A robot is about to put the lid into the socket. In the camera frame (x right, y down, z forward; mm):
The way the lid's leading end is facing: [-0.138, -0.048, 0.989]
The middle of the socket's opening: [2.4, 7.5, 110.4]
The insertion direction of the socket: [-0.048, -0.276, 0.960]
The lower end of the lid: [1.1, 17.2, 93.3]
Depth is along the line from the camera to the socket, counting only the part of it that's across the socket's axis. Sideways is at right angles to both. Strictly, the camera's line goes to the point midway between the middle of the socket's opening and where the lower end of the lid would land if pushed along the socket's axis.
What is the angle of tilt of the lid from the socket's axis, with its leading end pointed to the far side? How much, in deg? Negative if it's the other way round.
12.2
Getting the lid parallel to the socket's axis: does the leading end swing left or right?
right
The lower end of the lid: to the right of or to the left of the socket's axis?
left
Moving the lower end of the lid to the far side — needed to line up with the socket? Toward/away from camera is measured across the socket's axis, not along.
no
